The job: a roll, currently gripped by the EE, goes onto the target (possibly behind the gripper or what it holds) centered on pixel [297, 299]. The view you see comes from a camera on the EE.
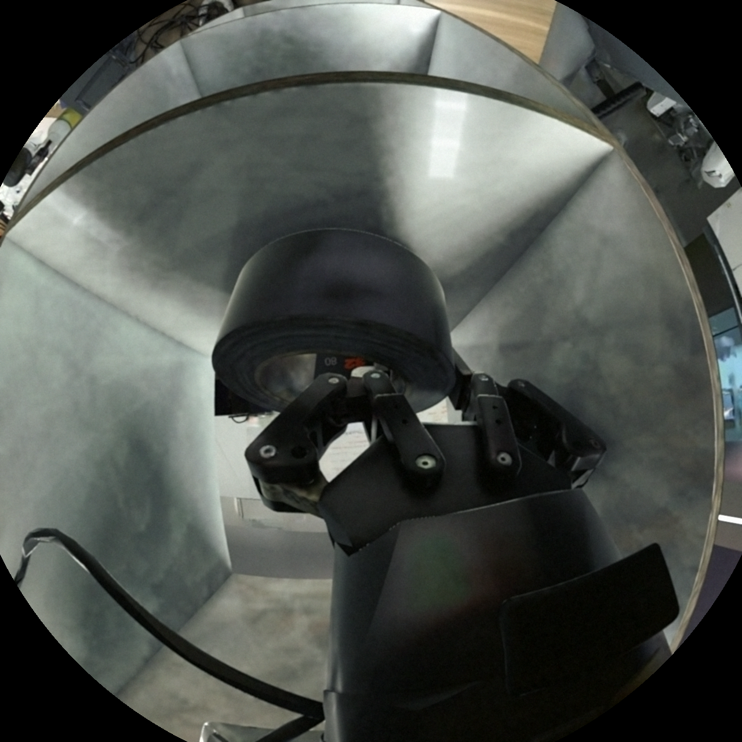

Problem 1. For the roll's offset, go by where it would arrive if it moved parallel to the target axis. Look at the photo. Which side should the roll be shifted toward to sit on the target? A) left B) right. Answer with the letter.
A

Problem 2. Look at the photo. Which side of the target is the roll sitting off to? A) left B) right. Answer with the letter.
B

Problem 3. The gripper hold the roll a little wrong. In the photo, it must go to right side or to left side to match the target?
Left side

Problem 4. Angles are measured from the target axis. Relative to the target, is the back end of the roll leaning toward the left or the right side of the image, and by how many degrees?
Toward the left side, 8 degrees

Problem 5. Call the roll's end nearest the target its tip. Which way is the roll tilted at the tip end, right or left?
Right

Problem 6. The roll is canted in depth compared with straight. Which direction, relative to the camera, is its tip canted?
Away from the camera

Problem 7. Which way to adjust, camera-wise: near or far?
Far.

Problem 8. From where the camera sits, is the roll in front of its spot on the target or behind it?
in front

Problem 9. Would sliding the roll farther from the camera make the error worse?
No
